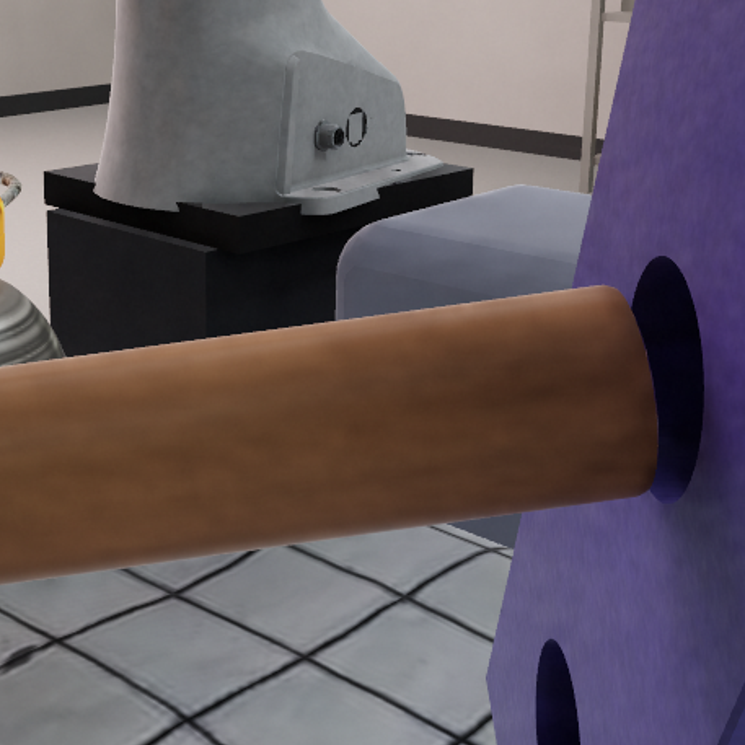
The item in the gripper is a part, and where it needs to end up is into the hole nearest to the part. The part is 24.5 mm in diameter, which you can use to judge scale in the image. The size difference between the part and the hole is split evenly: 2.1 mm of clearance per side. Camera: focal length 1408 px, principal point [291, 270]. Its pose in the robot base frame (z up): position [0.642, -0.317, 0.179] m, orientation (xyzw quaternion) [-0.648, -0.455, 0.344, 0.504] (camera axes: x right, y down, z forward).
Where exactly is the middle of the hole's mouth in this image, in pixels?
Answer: [661, 379]

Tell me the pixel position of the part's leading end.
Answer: [629, 388]

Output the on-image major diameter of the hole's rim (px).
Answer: 248

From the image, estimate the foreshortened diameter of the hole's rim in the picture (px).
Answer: 78

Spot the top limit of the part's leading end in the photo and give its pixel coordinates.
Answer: [613, 283]

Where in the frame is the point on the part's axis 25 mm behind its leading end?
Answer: [414, 418]

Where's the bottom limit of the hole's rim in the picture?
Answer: [664, 503]

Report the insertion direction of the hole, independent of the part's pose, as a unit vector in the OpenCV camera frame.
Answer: [1.00, 0.00, 0.05]

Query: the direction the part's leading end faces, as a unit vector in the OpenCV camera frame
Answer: [0.99, -0.13, 0.02]

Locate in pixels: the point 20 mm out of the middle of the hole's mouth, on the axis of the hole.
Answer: [491, 380]

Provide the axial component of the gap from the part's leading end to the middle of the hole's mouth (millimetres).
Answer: 4

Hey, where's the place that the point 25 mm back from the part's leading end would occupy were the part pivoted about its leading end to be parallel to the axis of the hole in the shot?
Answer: [413, 389]

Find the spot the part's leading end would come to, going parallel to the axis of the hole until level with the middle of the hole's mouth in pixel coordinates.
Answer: [666, 388]

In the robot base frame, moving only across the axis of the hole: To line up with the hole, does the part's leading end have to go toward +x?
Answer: No

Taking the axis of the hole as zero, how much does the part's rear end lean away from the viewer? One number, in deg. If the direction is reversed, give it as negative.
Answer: 2

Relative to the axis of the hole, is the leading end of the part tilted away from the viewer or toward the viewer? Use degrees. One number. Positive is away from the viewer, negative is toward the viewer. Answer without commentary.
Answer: -2

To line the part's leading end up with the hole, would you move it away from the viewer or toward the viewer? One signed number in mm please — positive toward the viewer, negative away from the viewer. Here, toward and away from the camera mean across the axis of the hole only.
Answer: -2

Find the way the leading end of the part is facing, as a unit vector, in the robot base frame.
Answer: [0.30, 0.95, 0.14]

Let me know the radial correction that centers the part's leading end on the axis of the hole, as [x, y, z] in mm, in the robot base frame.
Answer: [-1.9, 0.6, 0.4]

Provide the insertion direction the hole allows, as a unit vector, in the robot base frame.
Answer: [0.30, 0.95, 0.00]

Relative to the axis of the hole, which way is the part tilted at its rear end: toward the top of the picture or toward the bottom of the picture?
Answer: Down

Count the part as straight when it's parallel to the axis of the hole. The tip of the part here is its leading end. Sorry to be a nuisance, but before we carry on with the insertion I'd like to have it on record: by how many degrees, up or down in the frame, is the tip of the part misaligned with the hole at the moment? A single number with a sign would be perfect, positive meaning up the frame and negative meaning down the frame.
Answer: +7°

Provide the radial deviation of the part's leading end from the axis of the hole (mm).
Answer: 2
